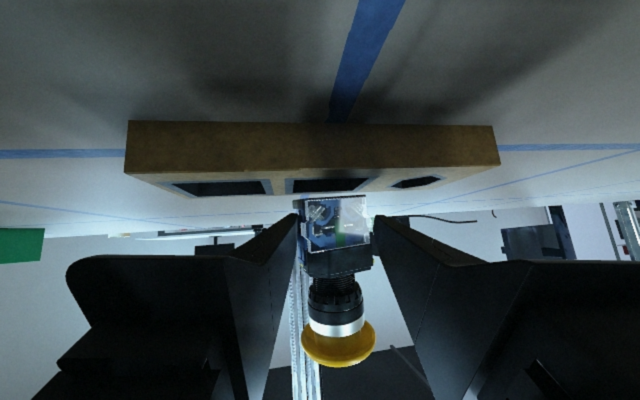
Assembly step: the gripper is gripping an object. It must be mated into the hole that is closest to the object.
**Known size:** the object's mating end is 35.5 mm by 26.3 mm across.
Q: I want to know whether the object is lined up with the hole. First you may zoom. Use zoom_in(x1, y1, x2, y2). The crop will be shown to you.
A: zoom_in(190, 120, 470, 400)
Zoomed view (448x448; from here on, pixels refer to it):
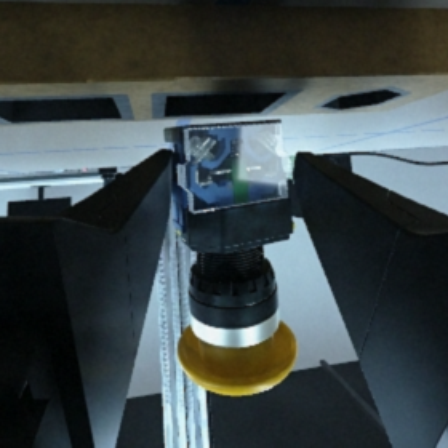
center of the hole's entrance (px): x=220, y=105
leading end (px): x=219, y=123
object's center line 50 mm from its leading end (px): x=230, y=275
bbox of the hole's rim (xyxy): [164, 92, 287, 116]
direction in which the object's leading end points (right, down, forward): [-0.07, -1.00, 0.01]
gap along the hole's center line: 6.1 mm
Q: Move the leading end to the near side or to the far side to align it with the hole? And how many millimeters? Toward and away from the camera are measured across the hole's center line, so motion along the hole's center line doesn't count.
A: Unclear from this view: somewhere between 3.0 mm to the near side and 7.0 mm to the far side. A closer look or another angle would help.
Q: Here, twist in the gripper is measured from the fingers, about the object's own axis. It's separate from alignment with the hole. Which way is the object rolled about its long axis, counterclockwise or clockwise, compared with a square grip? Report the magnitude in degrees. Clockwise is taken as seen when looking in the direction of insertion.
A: clockwise, 19°
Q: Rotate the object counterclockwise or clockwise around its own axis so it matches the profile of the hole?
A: counterclockwise
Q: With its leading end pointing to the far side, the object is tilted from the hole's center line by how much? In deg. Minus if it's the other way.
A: -10
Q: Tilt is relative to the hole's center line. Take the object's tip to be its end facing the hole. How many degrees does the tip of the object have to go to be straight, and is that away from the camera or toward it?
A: 10°, away from the camera
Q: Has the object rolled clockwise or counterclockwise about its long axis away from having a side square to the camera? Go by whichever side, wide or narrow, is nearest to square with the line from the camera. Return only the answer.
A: clockwise
